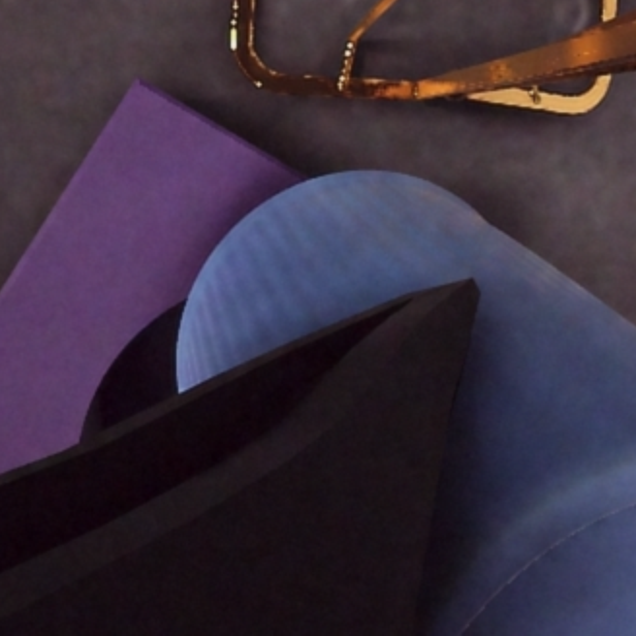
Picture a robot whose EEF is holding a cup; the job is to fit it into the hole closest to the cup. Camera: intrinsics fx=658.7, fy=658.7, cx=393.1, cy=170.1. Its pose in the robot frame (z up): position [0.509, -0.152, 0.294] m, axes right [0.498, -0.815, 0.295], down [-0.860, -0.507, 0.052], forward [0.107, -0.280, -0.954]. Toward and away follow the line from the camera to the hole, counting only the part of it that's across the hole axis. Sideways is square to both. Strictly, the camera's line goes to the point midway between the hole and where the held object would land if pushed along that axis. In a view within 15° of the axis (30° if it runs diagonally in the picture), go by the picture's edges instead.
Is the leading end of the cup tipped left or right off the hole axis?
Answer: Right
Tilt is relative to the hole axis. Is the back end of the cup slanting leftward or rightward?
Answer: It slants leftward.
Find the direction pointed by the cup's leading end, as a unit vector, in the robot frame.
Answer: [0.03, -0.02, -1.00]
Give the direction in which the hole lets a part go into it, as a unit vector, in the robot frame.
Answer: [0.00, 0.00, -1.00]
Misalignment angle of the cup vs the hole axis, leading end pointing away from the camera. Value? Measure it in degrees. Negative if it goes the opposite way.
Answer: 0
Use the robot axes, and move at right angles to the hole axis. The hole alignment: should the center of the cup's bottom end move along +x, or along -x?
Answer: -x
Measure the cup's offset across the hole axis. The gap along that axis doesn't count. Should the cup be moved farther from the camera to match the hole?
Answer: Yes
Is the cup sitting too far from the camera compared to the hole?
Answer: No
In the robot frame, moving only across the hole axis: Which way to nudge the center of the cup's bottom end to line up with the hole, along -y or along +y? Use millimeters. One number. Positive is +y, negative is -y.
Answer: 4.2
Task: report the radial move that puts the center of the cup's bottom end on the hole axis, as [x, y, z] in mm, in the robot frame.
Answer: [-34.1, 4.2, 0.0]
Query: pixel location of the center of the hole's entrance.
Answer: (267,448)
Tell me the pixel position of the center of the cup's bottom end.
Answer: (363,346)
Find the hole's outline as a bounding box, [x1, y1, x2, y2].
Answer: [76, 276, 430, 619]
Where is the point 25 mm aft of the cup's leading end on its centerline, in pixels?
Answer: (390,387)
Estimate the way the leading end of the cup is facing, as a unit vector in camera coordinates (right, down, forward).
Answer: [-0.26, -0.07, 0.96]
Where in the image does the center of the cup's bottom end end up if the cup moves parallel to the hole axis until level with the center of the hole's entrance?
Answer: (351,332)
